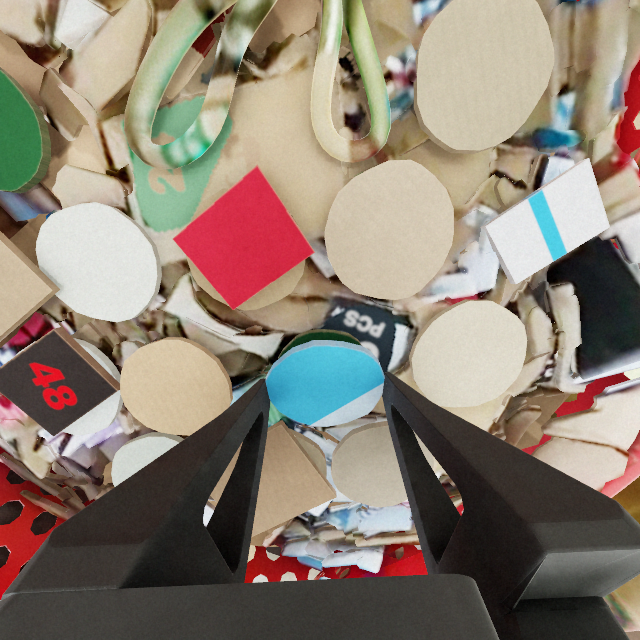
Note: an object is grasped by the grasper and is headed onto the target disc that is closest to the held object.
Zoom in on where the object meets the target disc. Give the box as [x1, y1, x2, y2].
[210, 250, 410, 450]
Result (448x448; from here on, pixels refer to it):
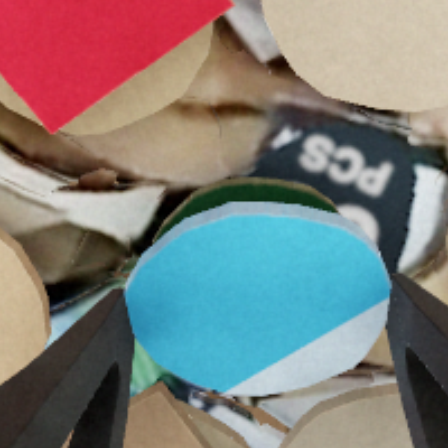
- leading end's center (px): (258, 301)
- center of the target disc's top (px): (257, 286)
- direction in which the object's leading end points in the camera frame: [-0.03, -0.52, 0.85]
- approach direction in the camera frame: [-0.02, -0.26, 0.96]
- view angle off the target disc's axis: 29°
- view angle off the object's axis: 47°
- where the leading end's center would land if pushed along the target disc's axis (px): (257, 283)

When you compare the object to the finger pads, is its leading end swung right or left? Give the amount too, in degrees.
Hard to tell from this view: somewhere between 15° left and 17° right. A closer look or another angle would help.

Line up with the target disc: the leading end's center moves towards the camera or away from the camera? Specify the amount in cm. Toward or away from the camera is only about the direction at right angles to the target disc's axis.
0.07 cm away

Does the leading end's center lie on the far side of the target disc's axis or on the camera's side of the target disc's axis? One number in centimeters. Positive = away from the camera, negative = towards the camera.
-0.07

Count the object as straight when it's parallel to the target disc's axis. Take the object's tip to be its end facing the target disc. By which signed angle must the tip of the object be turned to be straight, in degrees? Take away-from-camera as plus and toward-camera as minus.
+16°

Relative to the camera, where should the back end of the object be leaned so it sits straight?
Toward the camera
